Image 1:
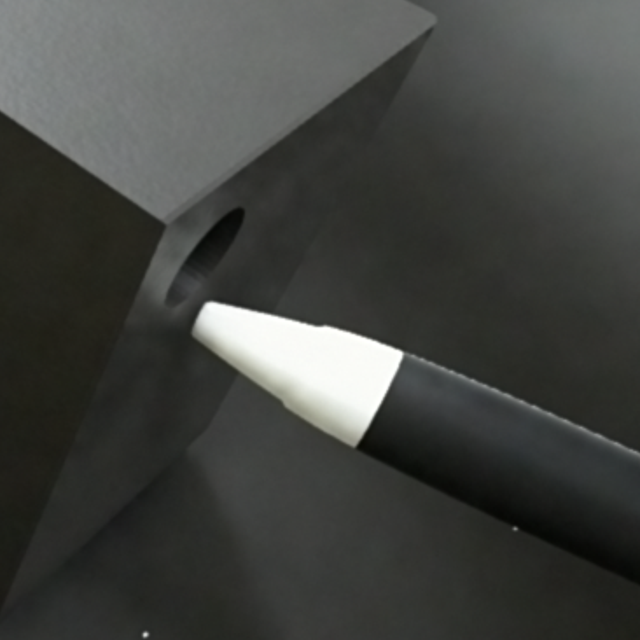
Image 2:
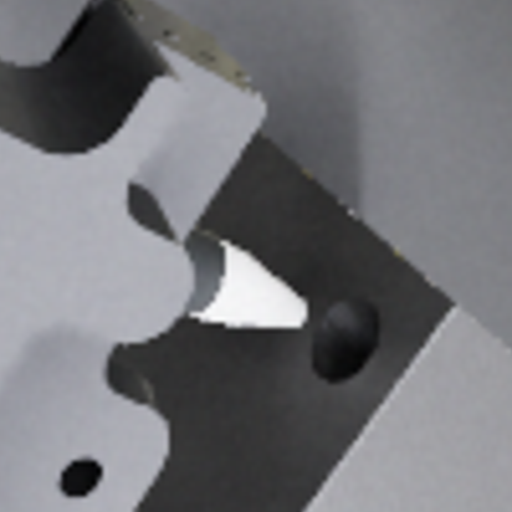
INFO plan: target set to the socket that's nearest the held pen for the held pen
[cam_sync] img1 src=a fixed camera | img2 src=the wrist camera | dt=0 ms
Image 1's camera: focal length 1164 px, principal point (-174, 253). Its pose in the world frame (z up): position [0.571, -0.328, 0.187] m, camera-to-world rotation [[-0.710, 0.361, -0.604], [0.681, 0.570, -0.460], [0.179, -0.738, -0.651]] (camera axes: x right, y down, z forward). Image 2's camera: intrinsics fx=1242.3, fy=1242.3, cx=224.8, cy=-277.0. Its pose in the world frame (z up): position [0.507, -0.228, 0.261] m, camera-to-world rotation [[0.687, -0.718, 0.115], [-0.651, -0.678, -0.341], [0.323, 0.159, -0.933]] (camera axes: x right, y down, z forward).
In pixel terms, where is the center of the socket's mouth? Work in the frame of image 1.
(204, 258)

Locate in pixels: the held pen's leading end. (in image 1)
(199, 317)

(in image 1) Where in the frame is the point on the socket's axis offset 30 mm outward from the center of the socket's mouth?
(498, 461)

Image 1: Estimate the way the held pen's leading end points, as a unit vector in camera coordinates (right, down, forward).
[-0.83, -0.41, 0.38]

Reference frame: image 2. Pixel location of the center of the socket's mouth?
(345, 338)

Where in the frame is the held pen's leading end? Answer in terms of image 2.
(297, 313)

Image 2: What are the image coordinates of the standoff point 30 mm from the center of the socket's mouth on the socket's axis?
(201, 220)

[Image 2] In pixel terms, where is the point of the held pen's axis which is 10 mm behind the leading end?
(246, 292)

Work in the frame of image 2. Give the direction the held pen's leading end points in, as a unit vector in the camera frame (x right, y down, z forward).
[0.75, 0.50, 0.44]

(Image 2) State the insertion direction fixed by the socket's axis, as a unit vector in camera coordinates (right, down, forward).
[0.65, 0.68, 0.34]

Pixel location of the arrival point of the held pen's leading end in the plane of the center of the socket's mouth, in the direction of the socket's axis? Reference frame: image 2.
(303, 318)

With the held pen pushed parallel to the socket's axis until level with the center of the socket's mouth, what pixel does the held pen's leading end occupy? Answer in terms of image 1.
(188, 310)

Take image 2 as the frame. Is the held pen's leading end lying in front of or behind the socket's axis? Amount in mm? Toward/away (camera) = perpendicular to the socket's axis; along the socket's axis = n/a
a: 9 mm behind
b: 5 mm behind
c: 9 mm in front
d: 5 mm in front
a

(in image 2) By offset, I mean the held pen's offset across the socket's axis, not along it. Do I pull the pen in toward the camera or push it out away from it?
Pull it in toward the camera, 9 mm.

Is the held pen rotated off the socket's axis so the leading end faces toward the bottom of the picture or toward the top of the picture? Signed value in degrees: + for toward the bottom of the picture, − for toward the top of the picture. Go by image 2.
-13

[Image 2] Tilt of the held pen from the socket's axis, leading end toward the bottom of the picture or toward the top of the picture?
Up

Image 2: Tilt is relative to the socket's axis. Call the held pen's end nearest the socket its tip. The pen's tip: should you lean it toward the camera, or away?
toward

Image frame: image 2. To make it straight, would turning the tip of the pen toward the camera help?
Yes

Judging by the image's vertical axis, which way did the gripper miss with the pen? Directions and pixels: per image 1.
Down

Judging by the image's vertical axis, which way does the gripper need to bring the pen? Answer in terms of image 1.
Up
